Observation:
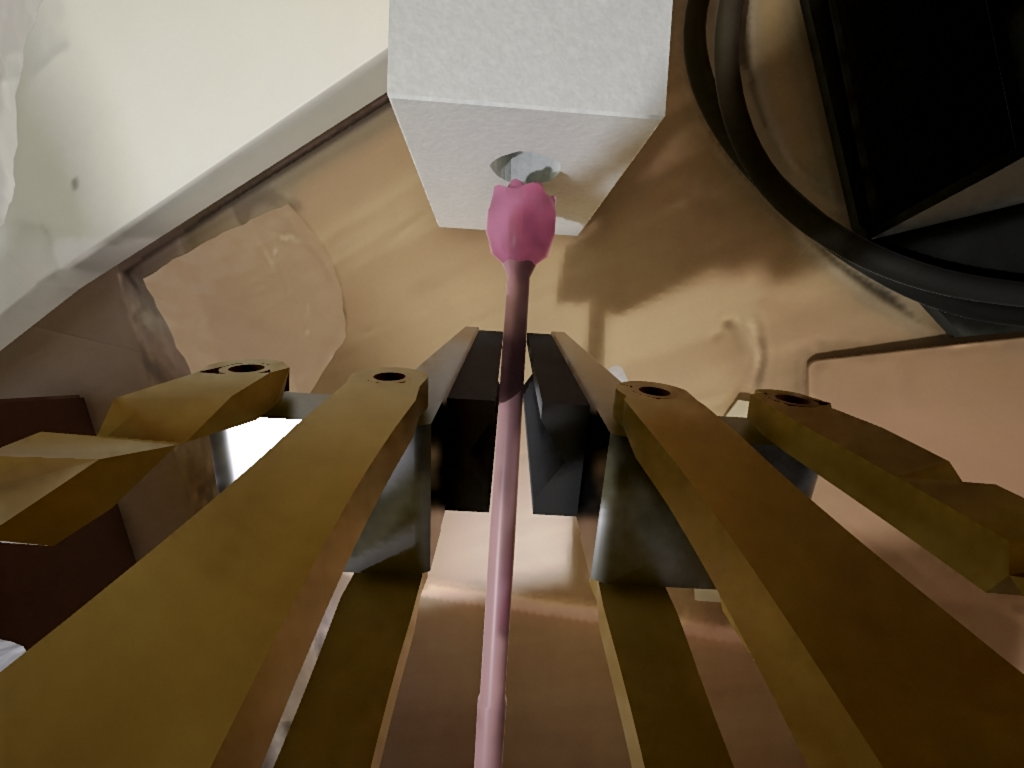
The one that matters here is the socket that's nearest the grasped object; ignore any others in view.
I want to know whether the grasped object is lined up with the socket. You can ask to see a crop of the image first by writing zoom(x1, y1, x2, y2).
zoom(340, 110, 710, 480)
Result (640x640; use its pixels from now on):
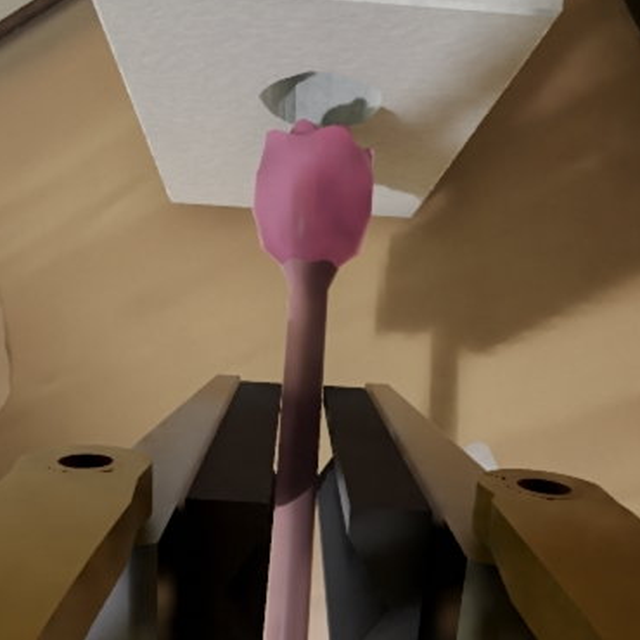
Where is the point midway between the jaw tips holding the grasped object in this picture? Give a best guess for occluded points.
(299, 440)
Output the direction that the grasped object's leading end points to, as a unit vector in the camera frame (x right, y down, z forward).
[0.06, -1.00, -0.06]
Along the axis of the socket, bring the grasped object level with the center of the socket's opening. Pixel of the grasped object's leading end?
(320, 93)
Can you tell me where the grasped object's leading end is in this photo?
(318, 134)
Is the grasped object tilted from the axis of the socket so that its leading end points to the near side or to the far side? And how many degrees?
Near side, 0.1°
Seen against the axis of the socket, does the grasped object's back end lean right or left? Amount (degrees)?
Left, 0.9°
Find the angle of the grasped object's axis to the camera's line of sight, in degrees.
68.4°
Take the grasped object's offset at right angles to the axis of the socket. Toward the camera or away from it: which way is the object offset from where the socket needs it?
Toward
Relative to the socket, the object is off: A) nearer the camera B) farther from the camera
A
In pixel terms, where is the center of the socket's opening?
(321, 102)
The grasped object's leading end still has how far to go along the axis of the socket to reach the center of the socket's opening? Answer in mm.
7 mm
